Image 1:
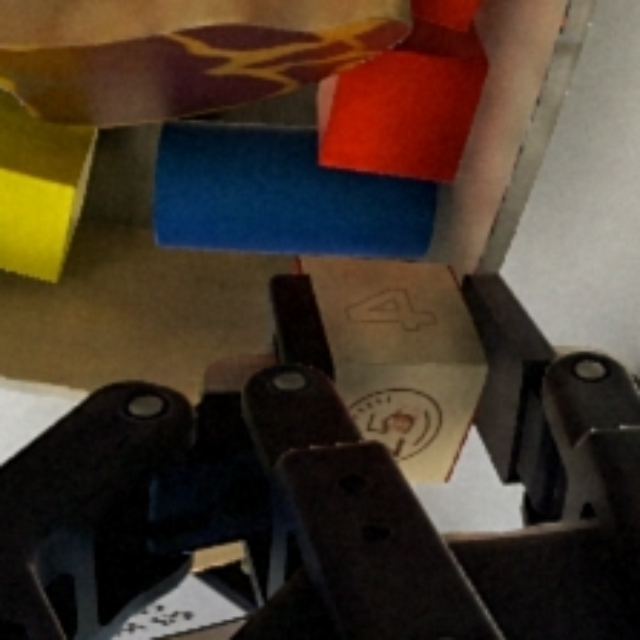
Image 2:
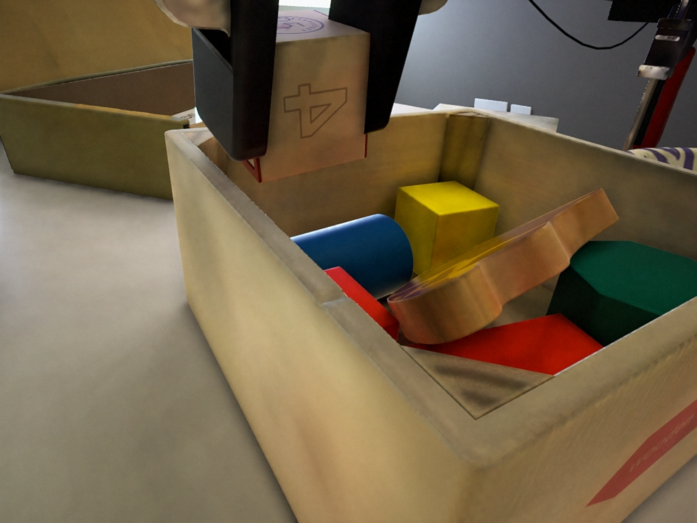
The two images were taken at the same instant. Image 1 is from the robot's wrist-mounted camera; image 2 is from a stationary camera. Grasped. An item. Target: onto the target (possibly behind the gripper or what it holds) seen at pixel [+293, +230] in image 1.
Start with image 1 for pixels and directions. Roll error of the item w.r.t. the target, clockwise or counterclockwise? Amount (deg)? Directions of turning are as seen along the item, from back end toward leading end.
6.5 deg clockwise
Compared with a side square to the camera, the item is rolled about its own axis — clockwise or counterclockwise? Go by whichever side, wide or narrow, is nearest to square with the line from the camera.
Clockwise
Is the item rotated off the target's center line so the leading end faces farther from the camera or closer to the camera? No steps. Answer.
Farther
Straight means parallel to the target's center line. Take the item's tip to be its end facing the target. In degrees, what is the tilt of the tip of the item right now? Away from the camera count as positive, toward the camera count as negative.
+5.7°
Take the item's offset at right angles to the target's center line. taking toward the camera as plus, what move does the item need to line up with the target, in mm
-2.4 mm
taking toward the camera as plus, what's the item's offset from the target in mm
+2.4 mm
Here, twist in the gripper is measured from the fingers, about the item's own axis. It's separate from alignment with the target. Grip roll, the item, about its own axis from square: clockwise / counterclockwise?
Clockwise
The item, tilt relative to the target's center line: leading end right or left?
Left
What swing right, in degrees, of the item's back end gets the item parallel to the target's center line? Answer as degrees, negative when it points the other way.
-7.2
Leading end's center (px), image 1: [358, 320]
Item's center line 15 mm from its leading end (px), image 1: [371, 371]
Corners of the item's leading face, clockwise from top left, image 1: [294, 253], [450, 262], [413, 378], [268, 372]
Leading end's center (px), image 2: [291, 148]
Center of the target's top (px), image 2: [319, 236]
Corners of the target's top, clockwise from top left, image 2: [221, 253], [380, 211], [400, 222], [238, 269]
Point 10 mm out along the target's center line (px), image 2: [320, 207]
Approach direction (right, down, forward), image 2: [-0.06, 0.87, 0.49]
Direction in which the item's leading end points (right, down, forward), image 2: [-0.04, 0.78, 0.63]
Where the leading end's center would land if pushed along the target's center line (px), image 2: [291, 250]
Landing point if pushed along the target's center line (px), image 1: [352, 220]
